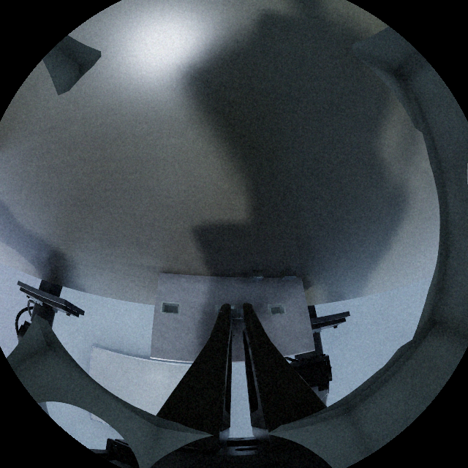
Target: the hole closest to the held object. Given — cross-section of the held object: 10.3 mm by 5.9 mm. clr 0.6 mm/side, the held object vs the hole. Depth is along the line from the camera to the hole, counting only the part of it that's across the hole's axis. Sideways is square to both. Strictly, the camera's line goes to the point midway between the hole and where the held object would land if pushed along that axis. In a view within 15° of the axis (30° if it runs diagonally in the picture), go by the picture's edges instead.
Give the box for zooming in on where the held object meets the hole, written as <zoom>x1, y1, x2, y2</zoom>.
<zoom>190, 270, 290, 370</zoom>
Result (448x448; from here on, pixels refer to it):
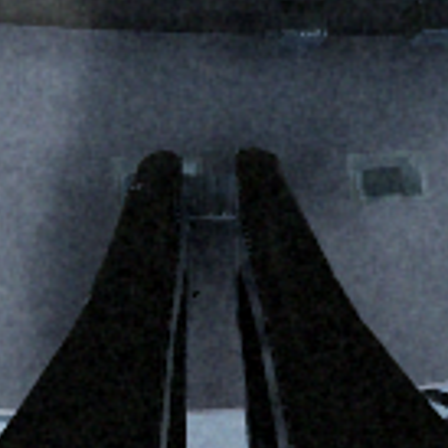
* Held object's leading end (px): (207, 198)
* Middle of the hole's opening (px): (158, 184)
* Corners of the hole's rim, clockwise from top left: (121, 161), (194, 162), (196, 205), (122, 205)
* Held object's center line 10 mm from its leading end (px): (208, 198)
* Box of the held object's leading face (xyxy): [169, 177, 245, 219]
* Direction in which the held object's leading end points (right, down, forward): [0.00, 0.44, 0.90]
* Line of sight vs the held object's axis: 1°
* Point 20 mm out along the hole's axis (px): (177, 148)
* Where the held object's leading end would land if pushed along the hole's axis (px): (190, 219)
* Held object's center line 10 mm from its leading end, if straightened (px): (222, 181)
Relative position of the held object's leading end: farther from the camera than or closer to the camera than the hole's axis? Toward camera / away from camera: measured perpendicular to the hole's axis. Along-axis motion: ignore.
Closer
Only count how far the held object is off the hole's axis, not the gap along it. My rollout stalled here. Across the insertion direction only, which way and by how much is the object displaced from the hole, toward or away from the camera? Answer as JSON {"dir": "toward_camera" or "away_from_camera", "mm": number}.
{"dir": "toward_camera", "mm": 2}
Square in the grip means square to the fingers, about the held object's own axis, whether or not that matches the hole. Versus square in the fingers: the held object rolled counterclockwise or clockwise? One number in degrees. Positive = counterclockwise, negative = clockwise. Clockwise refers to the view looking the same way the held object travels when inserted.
-2
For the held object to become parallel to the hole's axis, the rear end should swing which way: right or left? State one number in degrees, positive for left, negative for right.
-1
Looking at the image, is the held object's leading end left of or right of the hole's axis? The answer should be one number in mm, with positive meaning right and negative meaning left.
7
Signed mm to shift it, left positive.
7 mm
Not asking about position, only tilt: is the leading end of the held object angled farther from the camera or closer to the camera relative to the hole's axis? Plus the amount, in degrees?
Farther, 16°
